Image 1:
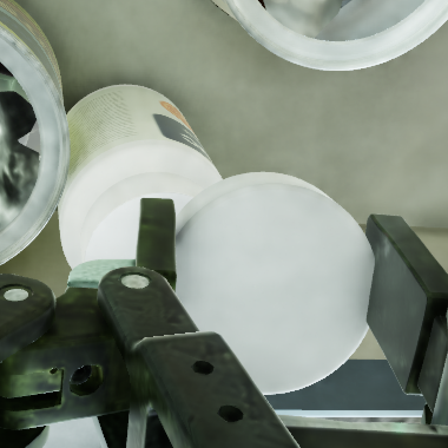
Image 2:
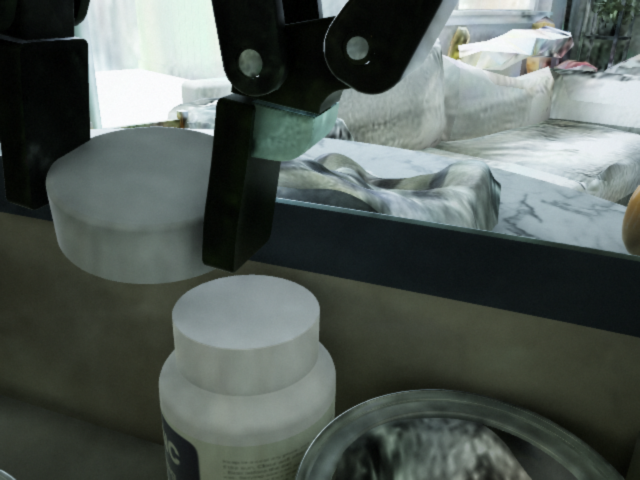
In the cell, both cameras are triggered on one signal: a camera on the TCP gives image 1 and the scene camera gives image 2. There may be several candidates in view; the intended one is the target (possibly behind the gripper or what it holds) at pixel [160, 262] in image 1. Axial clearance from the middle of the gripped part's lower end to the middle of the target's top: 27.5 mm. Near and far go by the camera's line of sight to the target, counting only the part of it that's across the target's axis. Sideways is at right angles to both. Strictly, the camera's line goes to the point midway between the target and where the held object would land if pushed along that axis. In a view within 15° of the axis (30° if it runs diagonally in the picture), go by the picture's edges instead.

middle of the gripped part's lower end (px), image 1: (258, 271)
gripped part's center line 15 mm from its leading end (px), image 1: (269, 291)
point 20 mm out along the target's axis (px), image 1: (173, 301)
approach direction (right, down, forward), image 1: [-0.17, -0.35, 0.92]
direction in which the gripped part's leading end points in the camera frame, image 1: [-0.04, -0.15, 0.99]
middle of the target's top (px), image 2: (246, 307)
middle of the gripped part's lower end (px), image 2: (158, 223)
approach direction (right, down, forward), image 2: [-0.02, 0.92, 0.40]
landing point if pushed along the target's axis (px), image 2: (167, 317)
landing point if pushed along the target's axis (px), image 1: (230, 221)
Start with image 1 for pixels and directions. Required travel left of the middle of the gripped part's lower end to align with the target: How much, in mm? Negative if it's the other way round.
21.4
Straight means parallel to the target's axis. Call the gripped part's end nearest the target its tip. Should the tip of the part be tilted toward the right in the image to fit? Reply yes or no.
no
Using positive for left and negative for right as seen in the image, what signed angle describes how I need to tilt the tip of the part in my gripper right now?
2°
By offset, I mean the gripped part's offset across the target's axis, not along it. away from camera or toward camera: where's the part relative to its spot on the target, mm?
toward camera, 2.6 mm
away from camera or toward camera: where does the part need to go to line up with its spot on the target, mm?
away from camera, 2.6 mm
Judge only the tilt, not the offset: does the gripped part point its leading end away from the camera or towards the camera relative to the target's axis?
away
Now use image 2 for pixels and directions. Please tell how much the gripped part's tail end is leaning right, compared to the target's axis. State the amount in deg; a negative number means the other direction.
2
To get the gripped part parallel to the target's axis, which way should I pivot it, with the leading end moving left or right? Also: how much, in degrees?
right, 2 degrees
